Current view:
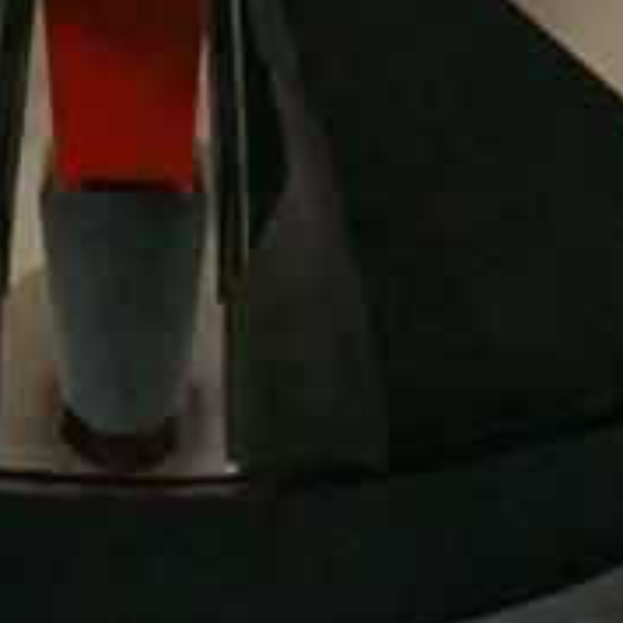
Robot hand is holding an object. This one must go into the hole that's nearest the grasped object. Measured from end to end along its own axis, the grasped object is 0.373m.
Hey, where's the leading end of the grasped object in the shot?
(125, 386)

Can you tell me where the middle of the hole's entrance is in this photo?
(124, 417)

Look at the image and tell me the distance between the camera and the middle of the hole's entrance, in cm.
21.7 cm

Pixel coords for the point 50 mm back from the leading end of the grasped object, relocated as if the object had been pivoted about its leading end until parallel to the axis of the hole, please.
(141, 318)

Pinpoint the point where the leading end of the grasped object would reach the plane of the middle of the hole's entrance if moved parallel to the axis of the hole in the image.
(123, 391)

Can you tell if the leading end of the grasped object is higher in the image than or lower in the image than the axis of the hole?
higher

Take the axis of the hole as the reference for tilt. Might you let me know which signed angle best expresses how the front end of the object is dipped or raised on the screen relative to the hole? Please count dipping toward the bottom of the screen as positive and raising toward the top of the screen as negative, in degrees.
+8°

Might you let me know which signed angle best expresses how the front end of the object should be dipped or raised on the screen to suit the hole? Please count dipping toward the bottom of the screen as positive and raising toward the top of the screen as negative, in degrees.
-8°
